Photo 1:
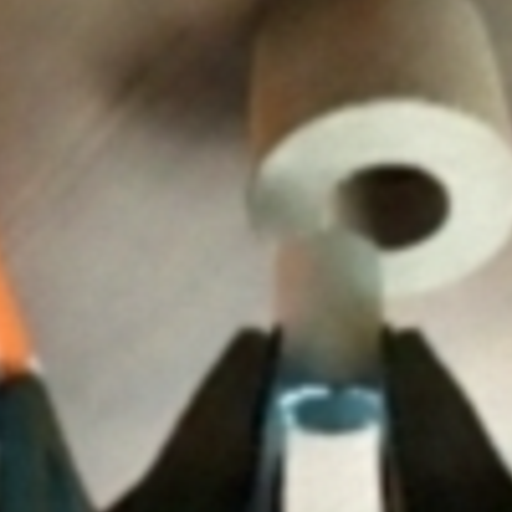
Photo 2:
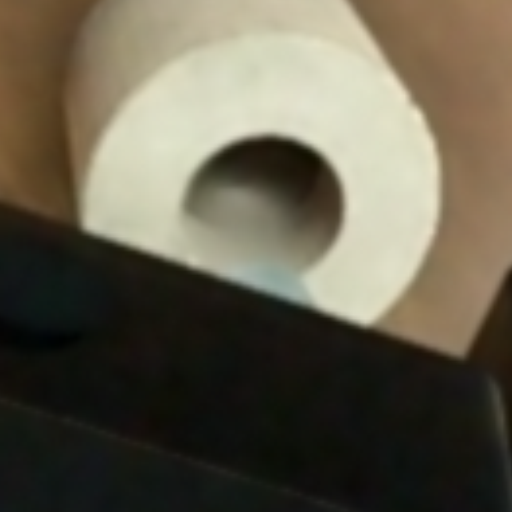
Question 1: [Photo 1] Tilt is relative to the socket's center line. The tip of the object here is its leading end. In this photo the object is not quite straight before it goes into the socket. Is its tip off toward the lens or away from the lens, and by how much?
Toward the lens, 6°
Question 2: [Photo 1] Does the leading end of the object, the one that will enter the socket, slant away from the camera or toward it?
toward
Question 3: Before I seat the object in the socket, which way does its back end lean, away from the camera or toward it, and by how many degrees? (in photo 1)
Away from the camera, by 6 degrees.
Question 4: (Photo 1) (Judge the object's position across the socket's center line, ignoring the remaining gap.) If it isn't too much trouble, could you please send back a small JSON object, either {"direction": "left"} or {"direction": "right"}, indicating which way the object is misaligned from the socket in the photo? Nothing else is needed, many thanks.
{"direction": "left"}
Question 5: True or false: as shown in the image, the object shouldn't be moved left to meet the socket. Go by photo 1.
True
